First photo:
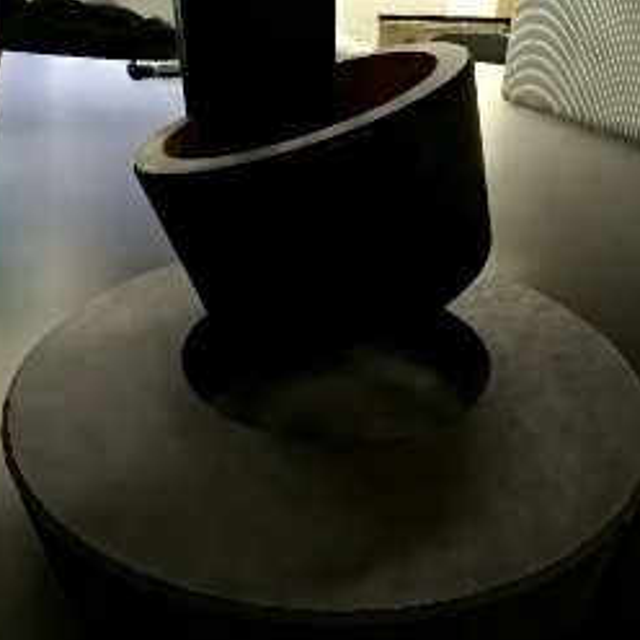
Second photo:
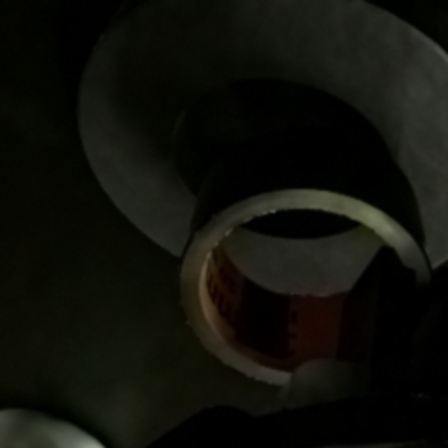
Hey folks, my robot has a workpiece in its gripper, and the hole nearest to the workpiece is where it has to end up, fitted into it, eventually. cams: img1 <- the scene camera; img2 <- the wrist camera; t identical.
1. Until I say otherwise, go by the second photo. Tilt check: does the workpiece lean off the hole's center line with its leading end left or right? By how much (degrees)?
left, 3°

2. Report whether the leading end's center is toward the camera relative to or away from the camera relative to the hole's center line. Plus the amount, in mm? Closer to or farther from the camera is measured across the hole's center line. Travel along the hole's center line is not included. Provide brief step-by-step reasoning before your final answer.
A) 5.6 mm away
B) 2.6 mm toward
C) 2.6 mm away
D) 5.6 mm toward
The second photo: leading end at [306, 224], hole at [280, 167]
The first photo: leading end at [345, 264], hole at [338, 342]
Let g be the gap along the axis, d the offset away from the second photo's camera, and s the offset to the right in the second photo
s ≈ 8.1 mm
In the second photo it looks 10.5 mm out along the axis: 0.72 g + 0.69 d - 0.02 s = 10.5
In the first photo it looks 0.7 mm across the axis (right is positive): 0.86 d - 0.51 s = 0.7
Solving: g = 9.4 mm, d = 5.6 mm
Answer: A

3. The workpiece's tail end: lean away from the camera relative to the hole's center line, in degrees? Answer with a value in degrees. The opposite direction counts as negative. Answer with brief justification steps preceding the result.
If it were straight, the workpiece would be seen about 50° from end-on
It's seen about 31° from end-on
Its tail end leans 50 - 31 = 19° toward the camera, so its leading end points away from the camera
Answer: -19
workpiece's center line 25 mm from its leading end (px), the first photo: [295, 104]
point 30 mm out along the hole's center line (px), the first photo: [345, 139]
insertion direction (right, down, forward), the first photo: [-0.05, 0.83, 0.55]
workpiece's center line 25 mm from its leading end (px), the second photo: [302, 294]
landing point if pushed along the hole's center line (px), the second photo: [313, 193]
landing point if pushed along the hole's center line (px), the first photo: [343, 314]
